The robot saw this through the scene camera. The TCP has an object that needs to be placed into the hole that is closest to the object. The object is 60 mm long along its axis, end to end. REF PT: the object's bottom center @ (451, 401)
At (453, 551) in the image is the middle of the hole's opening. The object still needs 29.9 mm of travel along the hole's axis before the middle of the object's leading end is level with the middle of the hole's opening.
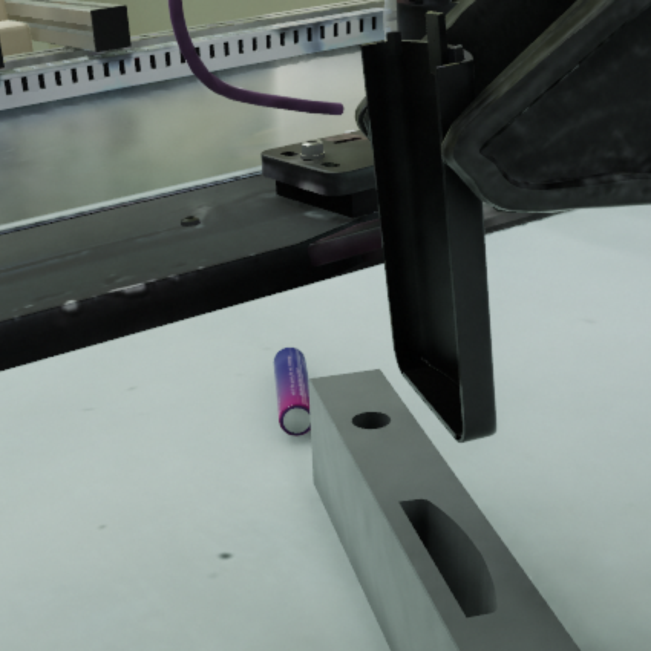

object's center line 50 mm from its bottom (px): (425, 91)
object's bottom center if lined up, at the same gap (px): (457, 401)
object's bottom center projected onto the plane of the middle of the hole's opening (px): (447, 550)
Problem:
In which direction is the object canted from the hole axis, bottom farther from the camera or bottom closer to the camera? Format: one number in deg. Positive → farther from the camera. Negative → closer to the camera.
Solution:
-1
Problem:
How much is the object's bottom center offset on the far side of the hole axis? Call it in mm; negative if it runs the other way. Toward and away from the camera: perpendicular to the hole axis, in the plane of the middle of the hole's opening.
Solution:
0
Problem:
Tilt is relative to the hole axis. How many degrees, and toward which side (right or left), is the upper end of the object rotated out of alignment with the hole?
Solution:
6° to the left
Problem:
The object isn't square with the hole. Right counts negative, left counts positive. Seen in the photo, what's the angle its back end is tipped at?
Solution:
6°
